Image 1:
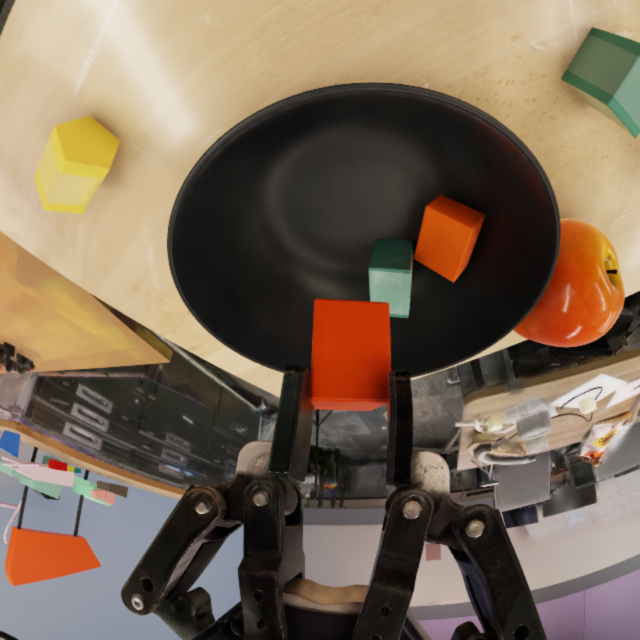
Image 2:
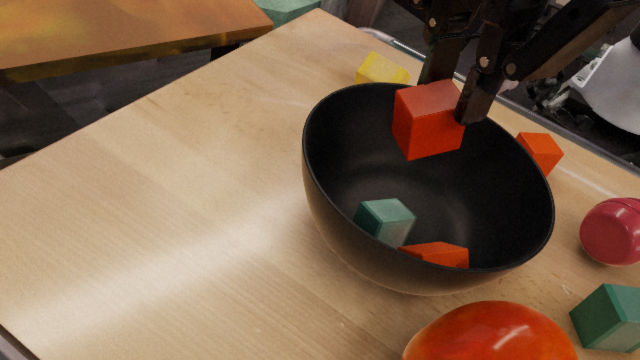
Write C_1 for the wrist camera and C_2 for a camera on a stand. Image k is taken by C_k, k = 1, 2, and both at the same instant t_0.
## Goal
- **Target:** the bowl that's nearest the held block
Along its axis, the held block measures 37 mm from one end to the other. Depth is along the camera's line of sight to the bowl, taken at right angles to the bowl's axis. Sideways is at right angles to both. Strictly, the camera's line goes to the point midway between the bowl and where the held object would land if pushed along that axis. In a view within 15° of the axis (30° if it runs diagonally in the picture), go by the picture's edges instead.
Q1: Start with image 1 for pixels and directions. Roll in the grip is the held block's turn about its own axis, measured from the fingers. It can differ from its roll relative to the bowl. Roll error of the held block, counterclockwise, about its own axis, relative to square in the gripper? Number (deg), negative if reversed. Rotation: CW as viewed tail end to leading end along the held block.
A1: -12
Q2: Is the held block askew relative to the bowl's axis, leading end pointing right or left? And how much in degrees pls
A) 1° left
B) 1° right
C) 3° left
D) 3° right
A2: D
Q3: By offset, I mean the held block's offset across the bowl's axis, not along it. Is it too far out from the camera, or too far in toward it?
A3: Too far out from the camera, 2.4 mm.
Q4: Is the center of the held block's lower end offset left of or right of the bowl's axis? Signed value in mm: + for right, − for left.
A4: -9.6
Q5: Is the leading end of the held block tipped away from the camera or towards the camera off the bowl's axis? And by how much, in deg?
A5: towards, 16°
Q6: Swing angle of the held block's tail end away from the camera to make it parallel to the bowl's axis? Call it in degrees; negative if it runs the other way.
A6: -16
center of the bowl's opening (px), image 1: (369, 295)
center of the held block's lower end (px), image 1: (347, 317)
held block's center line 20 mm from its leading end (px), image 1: (346, 364)
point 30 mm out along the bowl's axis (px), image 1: (373, 356)
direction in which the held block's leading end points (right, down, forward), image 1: [0.04, -0.94, 0.35]
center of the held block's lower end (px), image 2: (424, 140)
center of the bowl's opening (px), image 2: (430, 160)
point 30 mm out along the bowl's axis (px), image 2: (449, 125)
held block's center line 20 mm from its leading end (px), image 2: (428, 117)
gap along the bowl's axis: 9.3 mm
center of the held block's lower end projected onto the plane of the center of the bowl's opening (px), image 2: (419, 151)
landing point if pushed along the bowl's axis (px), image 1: (346, 299)
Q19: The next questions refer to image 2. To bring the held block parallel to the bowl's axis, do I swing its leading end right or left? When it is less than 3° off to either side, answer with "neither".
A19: left
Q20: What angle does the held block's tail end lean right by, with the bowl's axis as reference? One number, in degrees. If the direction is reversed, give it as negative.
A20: -12
